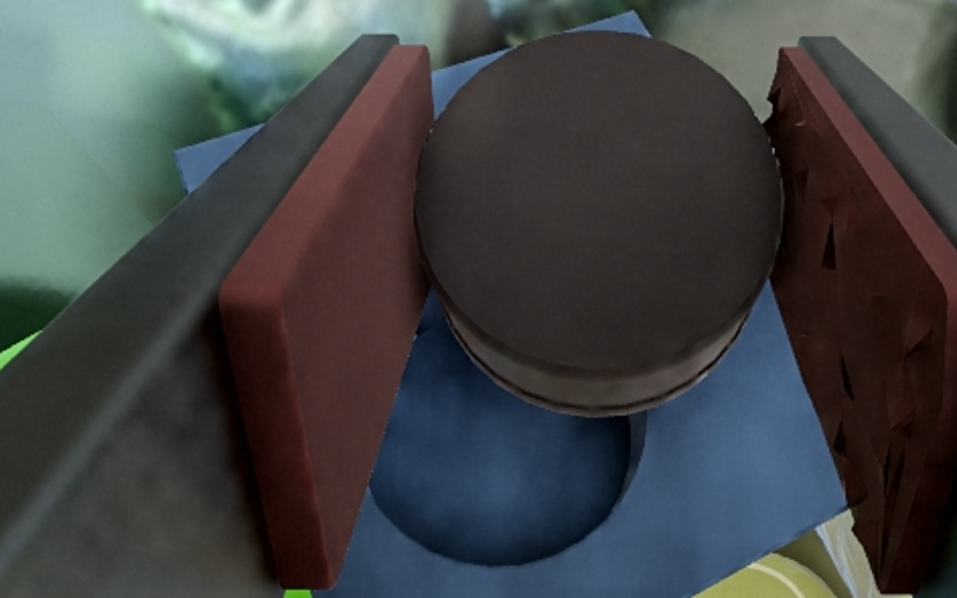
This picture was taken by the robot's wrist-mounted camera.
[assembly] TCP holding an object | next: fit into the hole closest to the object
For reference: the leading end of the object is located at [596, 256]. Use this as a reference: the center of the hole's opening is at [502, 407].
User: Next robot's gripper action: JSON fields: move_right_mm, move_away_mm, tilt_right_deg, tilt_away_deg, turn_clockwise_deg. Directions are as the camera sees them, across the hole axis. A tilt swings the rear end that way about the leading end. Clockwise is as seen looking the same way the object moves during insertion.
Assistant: {"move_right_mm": -6.8, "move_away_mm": -12.7, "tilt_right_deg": 5, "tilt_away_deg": 9, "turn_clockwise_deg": 0}
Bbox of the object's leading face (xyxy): [438, 115, 755, 418]
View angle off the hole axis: 16°
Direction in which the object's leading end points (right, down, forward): [0.00, 0.38, 0.93]
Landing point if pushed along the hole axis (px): [578, 319]
